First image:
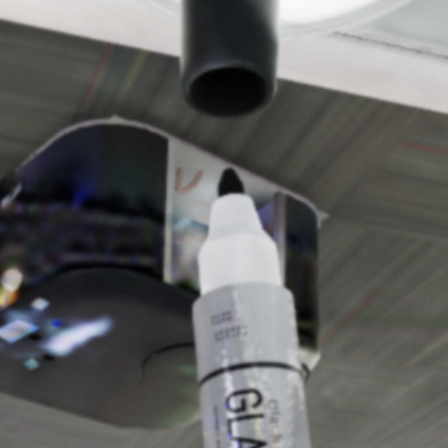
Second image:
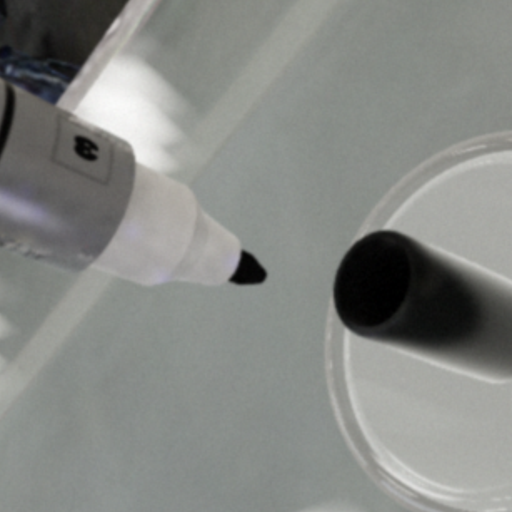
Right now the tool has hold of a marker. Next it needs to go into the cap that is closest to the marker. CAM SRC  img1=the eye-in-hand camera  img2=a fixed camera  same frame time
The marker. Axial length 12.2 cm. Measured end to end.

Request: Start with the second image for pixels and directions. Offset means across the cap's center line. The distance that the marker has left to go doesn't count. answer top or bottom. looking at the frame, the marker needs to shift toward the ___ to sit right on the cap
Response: top
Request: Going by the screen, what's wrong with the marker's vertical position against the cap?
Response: It's low
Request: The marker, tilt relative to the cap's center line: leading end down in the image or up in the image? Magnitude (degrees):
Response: down, 3.0°
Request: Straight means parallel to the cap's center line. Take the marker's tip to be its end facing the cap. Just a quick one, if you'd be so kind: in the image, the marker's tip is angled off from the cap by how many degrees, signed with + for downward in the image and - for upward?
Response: +3.0°
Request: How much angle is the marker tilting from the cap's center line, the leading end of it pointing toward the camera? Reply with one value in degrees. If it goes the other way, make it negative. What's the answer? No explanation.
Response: 5.4
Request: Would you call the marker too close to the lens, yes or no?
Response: No
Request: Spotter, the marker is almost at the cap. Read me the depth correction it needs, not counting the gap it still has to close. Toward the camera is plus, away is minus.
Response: +1.1 mm
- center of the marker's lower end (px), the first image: (228, 169)
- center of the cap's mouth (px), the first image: (228, 91)
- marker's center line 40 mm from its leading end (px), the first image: (252, 398)
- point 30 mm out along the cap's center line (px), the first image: (226, 245)
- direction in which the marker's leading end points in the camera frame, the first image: [-0.05, -0.95, 0.32]
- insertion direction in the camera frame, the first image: [0.06, -0.94, 0.34]
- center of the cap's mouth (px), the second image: (373, 281)
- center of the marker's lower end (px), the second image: (263, 277)
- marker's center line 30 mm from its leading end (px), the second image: (43, 183)
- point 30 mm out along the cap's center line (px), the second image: (212, 218)
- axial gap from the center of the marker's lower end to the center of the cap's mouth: 18.6 mm
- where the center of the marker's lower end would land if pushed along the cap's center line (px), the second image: (357, 309)
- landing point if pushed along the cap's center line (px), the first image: (229, 74)
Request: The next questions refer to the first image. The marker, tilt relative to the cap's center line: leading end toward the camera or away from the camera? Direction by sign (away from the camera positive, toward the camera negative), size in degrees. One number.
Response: -2.0
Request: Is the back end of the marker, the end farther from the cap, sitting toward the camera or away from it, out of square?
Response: Away from it
